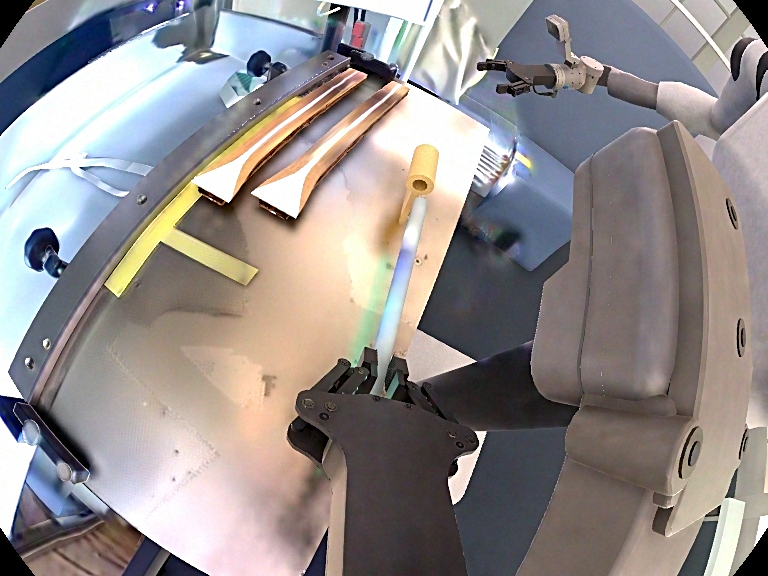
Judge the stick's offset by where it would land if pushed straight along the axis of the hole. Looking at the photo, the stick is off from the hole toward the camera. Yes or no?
No

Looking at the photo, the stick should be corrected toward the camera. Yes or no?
Yes

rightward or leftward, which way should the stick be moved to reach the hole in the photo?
leftward

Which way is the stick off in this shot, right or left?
It's off to the right.

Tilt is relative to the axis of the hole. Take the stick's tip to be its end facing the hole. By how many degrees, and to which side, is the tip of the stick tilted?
1.8° to the right

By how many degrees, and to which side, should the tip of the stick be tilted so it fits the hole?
1.8° to the left
